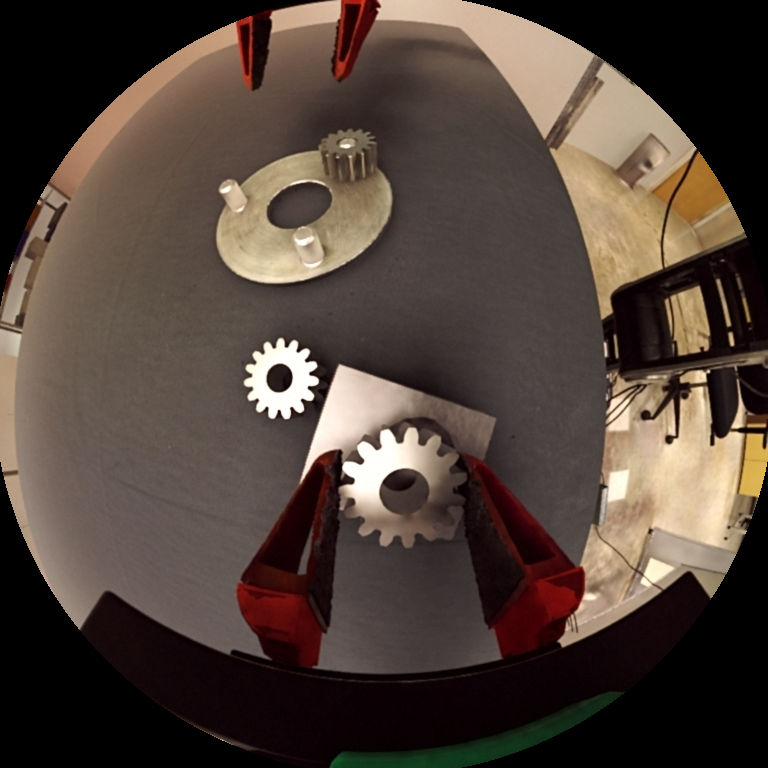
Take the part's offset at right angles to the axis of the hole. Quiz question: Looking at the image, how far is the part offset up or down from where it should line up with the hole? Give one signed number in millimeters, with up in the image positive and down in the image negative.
-1 mm
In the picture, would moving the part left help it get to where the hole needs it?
No
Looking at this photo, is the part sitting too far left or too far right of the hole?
It's sitting too far left.
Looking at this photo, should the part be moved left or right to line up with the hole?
It should be moved right.
